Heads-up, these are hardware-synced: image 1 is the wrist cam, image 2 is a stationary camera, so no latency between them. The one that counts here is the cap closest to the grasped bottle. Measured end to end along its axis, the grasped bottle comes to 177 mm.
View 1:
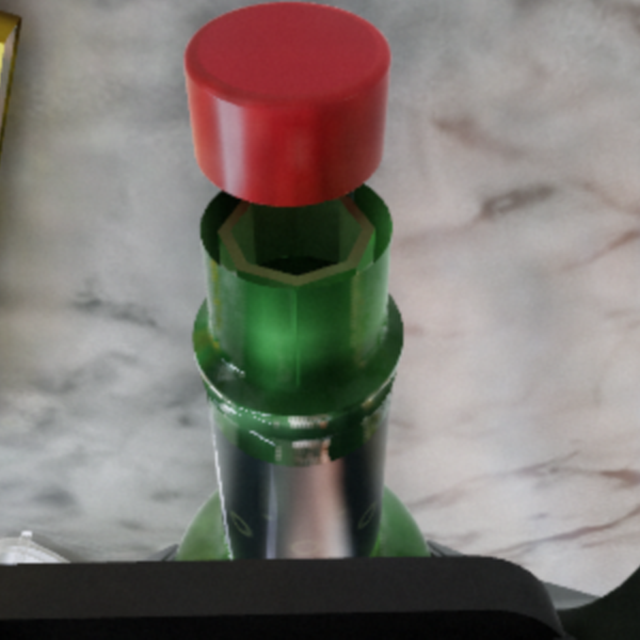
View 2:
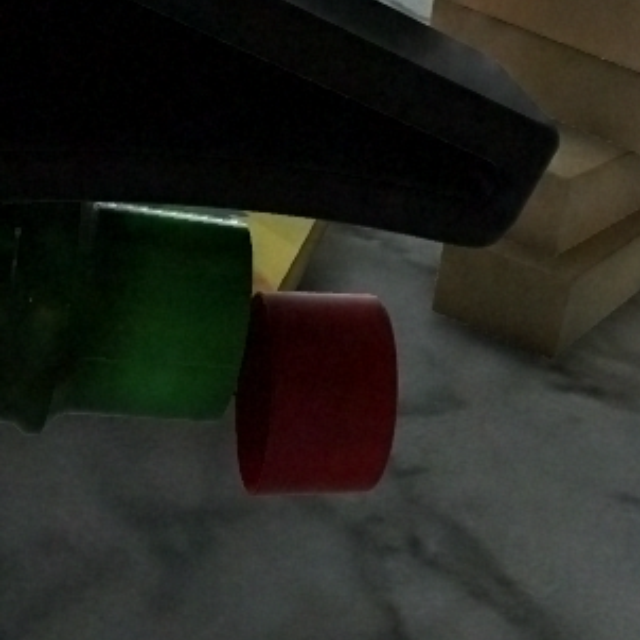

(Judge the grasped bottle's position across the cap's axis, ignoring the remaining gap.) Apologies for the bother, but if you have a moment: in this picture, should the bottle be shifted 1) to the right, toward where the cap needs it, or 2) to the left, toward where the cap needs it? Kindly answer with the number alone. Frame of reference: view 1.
2
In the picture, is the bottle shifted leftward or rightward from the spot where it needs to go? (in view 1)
It's shifted rightward.
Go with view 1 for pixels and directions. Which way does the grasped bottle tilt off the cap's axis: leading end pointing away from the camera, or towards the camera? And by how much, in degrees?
away, 6 deg
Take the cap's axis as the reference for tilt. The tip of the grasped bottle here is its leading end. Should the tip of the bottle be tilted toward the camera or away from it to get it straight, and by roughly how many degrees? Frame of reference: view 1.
Toward the camera, 6°
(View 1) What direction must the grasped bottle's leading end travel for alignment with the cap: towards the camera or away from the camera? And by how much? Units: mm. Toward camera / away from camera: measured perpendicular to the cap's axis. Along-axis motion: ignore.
away, 10 mm
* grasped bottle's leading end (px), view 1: (296, 220)
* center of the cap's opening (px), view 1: (289, 142)
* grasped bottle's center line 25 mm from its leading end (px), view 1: (299, 366)
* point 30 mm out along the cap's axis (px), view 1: (293, 301)
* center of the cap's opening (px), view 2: (253, 392)
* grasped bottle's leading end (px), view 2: (226, 320)
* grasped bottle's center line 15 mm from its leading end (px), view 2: (78, 305)
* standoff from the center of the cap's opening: 4 mm
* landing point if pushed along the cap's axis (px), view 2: (264, 321)
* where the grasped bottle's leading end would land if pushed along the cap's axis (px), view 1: (296, 194)
